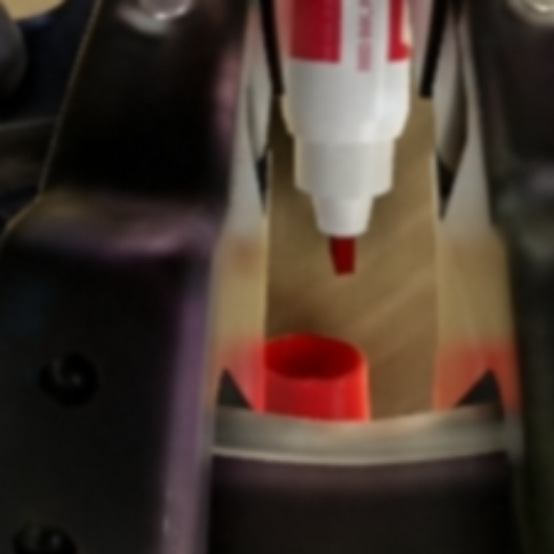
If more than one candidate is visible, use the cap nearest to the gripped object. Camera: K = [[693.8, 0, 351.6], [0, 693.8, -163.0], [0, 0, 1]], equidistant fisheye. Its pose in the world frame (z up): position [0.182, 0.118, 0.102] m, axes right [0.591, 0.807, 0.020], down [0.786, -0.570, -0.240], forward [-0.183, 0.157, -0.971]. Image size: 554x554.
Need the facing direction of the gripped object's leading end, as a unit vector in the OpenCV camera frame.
[-0.02, 0.98, -0.20]
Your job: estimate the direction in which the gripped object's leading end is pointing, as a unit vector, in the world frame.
[0.79, -0.61, -0.04]
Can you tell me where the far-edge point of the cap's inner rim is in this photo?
[311, 336]
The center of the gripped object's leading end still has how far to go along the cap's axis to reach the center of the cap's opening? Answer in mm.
14 mm
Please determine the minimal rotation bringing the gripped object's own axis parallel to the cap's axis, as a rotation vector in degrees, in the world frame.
[-2, -2, 0]
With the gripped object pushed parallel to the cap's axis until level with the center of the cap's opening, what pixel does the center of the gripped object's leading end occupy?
[340, 353]
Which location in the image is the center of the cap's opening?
[309, 357]
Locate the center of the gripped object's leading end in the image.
[342, 271]
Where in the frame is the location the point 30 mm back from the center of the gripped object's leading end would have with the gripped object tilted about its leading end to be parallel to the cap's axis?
[348, 63]
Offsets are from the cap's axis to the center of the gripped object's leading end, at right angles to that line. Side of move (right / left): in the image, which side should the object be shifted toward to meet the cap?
Left
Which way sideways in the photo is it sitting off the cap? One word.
right
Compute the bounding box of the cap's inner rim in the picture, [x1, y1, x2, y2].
[260, 336, 359, 380]
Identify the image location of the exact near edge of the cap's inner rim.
[308, 381]
